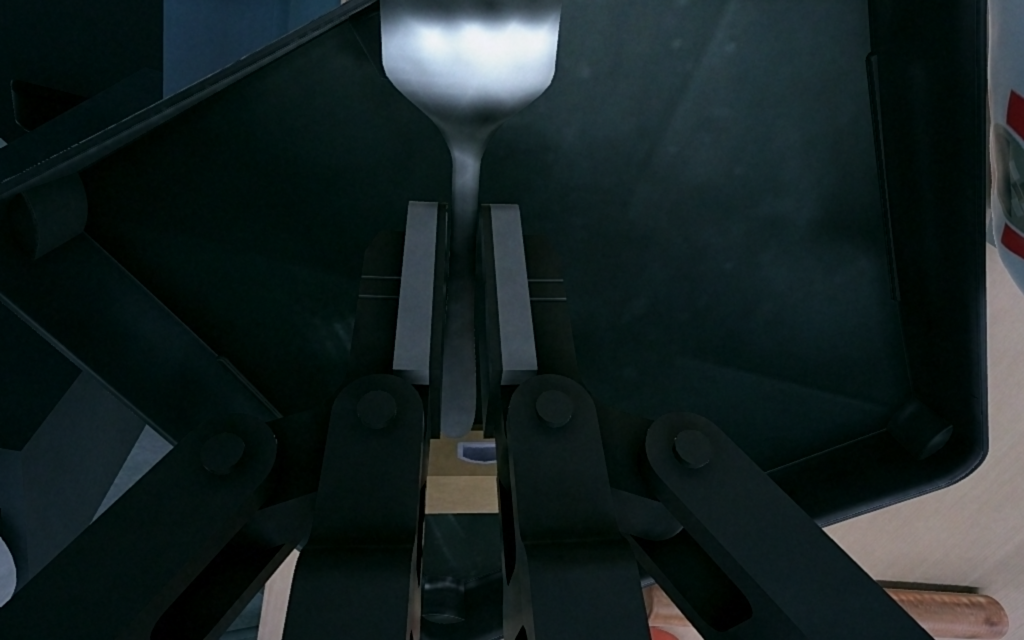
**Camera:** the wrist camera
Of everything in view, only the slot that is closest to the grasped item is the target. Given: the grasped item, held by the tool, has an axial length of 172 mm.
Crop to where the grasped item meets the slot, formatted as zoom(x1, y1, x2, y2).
zoom(320, 320, 520, 520)
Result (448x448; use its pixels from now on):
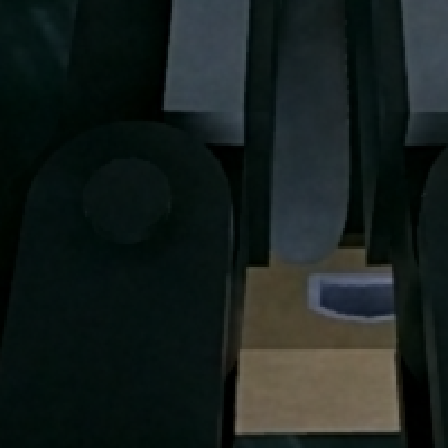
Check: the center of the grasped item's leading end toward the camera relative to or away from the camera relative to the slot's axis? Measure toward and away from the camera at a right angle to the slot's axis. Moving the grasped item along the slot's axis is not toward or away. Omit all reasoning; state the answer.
toward
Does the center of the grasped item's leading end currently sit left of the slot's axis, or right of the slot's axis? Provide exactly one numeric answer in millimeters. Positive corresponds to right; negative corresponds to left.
-10
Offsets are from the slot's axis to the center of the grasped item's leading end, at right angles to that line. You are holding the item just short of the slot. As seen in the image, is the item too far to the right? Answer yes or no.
No
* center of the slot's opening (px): (368, 297)
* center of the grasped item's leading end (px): (302, 259)
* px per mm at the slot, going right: 6.5
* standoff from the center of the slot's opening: 22 mm
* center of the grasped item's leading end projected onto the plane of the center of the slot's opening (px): (297, 318)
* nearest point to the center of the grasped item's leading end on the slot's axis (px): (380, 237)
